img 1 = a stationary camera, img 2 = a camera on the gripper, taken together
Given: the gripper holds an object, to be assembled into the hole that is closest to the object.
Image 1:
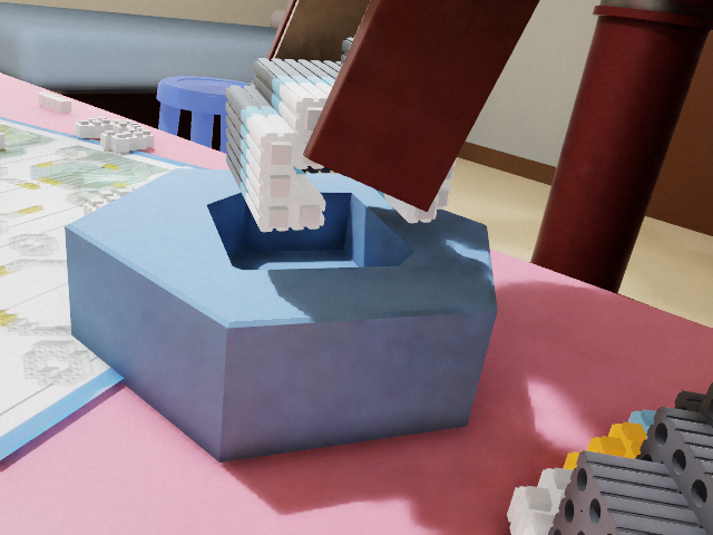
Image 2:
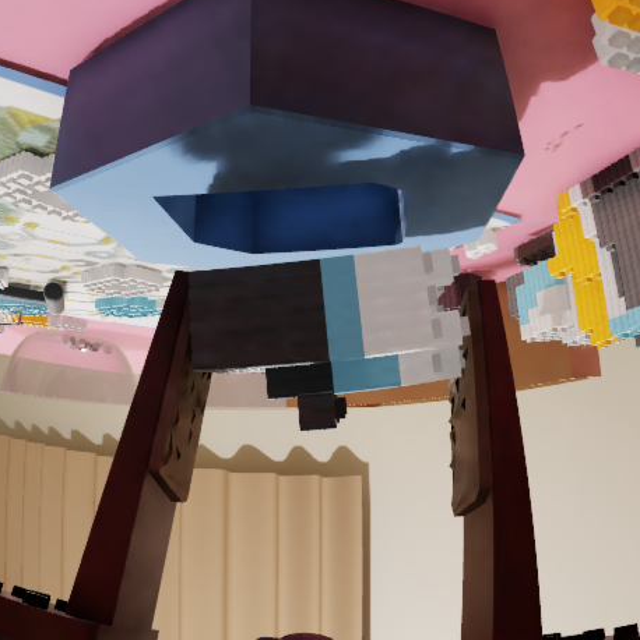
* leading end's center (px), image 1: [329, 183]
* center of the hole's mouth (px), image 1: [304, 223]
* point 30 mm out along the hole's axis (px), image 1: [319, 91]
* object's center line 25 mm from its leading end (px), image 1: [339, 62]
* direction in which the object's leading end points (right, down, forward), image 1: [-0.10, 0.88, 0.47]
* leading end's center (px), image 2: [330, 276]
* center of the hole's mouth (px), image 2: [293, 225]
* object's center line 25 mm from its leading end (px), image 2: [342, 401]
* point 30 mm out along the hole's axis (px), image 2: [296, 368]
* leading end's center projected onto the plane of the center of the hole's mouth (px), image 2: [328, 219]
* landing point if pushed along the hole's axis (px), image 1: [323, 236]
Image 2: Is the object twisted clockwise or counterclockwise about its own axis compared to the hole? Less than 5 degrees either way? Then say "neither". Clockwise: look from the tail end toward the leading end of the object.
neither
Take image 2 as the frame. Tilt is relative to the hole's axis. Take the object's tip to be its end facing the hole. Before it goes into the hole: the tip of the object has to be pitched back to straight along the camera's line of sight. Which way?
Away from the lens
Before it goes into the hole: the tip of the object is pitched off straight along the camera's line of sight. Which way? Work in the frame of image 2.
Toward the lens
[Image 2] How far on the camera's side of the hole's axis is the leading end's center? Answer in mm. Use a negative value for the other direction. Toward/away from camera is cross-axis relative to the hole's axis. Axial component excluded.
+3
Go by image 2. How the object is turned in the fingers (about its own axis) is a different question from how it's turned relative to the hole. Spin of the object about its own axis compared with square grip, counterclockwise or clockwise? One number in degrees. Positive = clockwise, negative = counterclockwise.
-1.4
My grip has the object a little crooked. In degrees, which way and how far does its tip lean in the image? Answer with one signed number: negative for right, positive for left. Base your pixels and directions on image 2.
3.5°
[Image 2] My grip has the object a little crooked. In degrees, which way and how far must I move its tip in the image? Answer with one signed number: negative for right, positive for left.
-3.5°
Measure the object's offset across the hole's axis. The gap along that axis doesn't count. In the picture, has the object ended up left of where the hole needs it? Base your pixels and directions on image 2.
No
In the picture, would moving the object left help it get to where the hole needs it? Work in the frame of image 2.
Yes
